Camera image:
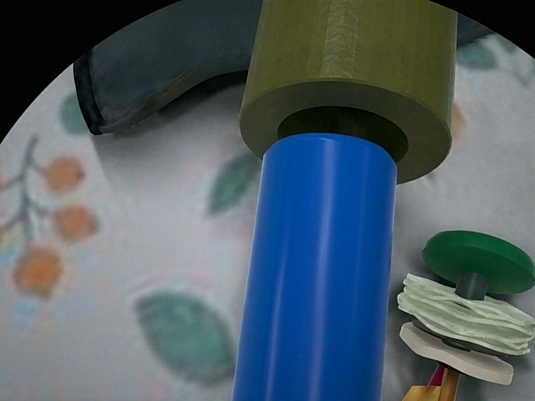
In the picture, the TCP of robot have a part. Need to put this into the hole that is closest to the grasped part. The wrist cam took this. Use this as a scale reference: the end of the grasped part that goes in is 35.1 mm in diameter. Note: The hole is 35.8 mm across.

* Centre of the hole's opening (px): (341,142)
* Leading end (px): (330,155)
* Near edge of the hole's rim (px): (347,106)
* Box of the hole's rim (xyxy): [277, 105, 408, 172]
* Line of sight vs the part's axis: 70°
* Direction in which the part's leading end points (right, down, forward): [0.12, -0.96, 0.27]
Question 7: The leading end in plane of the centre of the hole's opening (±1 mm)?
No
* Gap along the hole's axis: 6.8 mm
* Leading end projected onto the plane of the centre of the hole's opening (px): (333,133)
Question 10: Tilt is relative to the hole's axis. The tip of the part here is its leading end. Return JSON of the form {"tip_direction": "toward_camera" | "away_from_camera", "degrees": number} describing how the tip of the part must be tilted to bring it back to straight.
{"tip_direction": "away_from_camera", "degrees": 8}
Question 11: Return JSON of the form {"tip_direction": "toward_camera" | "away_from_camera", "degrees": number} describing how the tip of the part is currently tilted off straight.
{"tip_direction": "toward_camera", "degrees": 8}
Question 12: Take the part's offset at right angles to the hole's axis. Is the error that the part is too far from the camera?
No
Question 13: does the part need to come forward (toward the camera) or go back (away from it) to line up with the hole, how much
back, 4.1 mm
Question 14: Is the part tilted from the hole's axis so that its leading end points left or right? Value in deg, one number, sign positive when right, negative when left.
-2
